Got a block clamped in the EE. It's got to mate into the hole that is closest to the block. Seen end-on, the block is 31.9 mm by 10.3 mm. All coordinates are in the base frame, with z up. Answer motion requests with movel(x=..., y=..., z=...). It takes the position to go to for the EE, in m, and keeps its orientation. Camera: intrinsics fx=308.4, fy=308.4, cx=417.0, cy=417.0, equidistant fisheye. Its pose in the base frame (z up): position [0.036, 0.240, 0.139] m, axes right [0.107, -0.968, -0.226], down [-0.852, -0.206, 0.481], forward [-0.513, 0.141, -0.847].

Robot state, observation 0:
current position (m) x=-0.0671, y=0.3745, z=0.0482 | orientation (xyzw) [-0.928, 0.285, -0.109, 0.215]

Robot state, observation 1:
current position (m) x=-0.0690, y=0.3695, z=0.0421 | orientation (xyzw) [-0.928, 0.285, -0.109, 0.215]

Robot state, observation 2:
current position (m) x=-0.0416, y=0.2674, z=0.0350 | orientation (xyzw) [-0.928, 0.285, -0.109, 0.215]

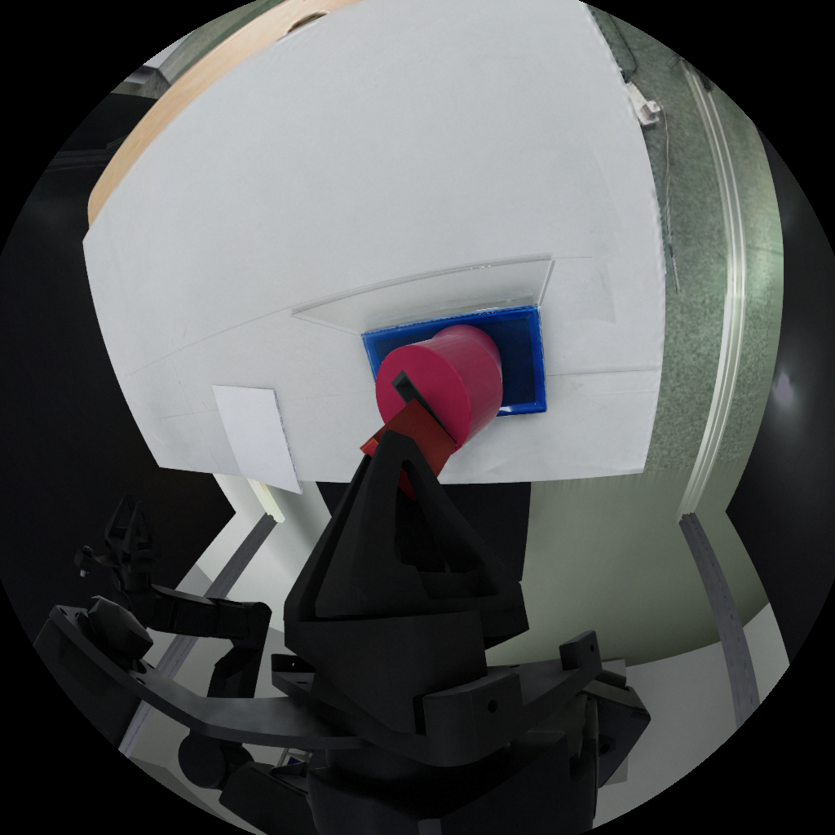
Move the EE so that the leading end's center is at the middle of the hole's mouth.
movel(x=-0.0383, y=0.2775, z=0.0229)
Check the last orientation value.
[-0.928, 0.285, -0.109, 0.215]
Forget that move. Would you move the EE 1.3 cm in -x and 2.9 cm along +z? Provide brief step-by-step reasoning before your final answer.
Now at x=-0.0416, y=0.2674, z=0.0350
Move by x=-0.0130, y=0.0000, z=0.0290
x: -0.0416 - 0.0130 = -0.0546
y: 0.2674 + 0.0000 = 0.2674
z: 0.0350 + 0.0290 = 0.0640
Answer: movel(x=-0.0546, y=0.2674, z=0.0640)
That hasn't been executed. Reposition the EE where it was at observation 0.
movel(x=-0.0671, y=0.3745, z=0.0482)
